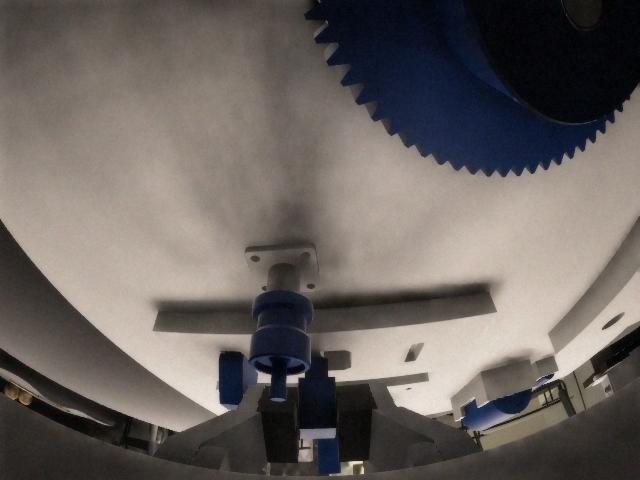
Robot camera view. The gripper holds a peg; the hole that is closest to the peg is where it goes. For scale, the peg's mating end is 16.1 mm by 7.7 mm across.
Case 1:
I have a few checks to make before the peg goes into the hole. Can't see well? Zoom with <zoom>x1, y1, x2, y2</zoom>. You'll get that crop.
<zoom>250, 330, 370, 450</zoom>
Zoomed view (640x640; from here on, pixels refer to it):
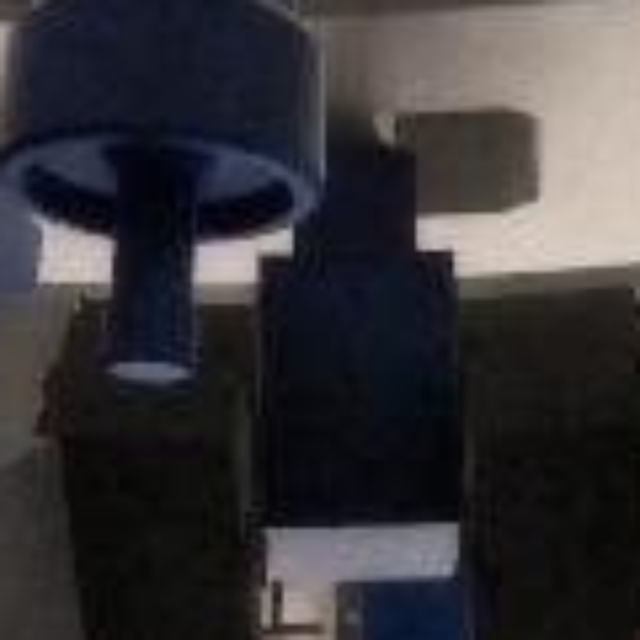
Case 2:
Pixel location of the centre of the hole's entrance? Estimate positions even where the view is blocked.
[463, 168]
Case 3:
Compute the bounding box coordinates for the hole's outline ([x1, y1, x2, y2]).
[378, 110, 541, 217]
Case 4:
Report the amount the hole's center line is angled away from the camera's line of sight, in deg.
68
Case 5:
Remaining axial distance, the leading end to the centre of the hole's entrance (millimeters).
2 mm
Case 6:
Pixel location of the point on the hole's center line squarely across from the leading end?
[464, 194]
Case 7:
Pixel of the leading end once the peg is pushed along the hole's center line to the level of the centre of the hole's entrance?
[354, 163]
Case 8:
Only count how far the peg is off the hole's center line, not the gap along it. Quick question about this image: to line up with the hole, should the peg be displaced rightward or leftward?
It should be displaced rightward.
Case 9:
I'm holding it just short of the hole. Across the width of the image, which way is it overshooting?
To the left.
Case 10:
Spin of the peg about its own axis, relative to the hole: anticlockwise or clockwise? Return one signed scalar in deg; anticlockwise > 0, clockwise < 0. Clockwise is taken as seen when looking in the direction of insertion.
-5
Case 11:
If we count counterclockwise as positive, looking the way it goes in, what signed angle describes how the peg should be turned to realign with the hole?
5°
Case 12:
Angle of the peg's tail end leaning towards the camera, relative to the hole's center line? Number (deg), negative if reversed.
2
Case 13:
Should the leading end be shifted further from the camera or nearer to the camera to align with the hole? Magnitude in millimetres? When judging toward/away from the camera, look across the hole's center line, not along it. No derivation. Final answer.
1 mm further
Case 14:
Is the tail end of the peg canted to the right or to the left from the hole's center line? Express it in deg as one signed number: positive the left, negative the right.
0
